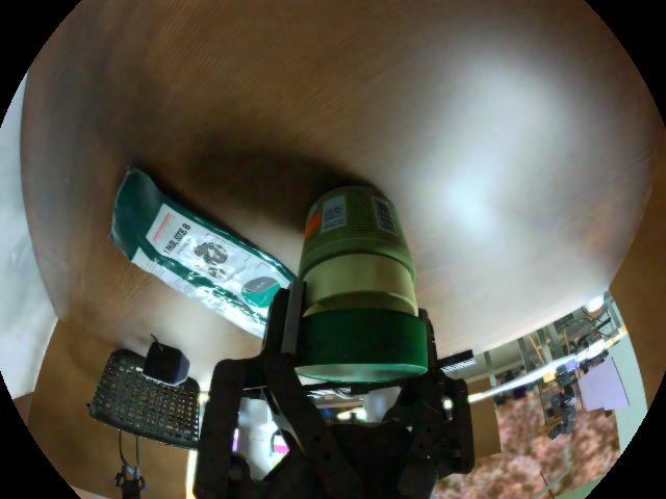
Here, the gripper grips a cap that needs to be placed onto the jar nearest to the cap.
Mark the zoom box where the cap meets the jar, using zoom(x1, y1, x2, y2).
zoom(270, 210, 490, 430)
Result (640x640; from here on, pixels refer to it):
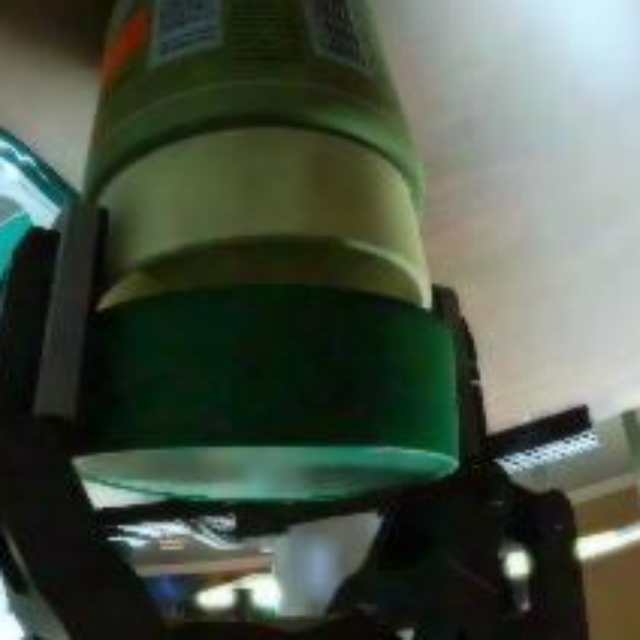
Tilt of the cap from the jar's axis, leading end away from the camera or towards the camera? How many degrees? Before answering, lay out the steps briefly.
Leading end at [260, 359]
20 mm back along its center line: [259, 467]
If it were straight, that would be at [265, 465]
The difference has a component of 2.5 px away from the camera
At about 1.41 px/mm, that's 2.5 / 1.41 = 1.8 mm
Its rear end leans asin(1.8 / 20) = 5° that way, so its leading end points towards the camera
So: 5 deg towards
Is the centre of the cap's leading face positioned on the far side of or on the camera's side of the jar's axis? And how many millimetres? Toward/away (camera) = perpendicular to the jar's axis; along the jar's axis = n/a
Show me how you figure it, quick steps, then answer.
Leading end at [260, 359], jar at [260, 327]
Gap along the axis ≈ 4.5 mm
Pushed straight on, it lands at [259, 336]
Its miss has a component of 9.5 px away from the camera
Scale that way ≈ 2.32 px/mm
Offset = 9.5 / 2.32 = 4.1 mm
So: 4.1 mm to the far side
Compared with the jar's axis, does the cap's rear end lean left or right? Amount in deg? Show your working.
Leading end at [260, 359]
20 mm back along its center line: [259, 467]
If it were straight, that would be at [265, 465]
The difference has a component of 6.2 px left
At about 5.94 px/mm, that's 6.2 / 5.94 = 1.0 mm
Its rear end leans asin(1.0 / 20) = 3° that way, so its leading end points right
So: 3 deg left
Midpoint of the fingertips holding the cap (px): [260, 267]
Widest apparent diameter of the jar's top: 345 px
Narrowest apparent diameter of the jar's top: 152 px
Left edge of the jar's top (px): [89, 333]
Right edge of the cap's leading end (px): [447, 351]
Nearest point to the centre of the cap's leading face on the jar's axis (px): [261, 349]
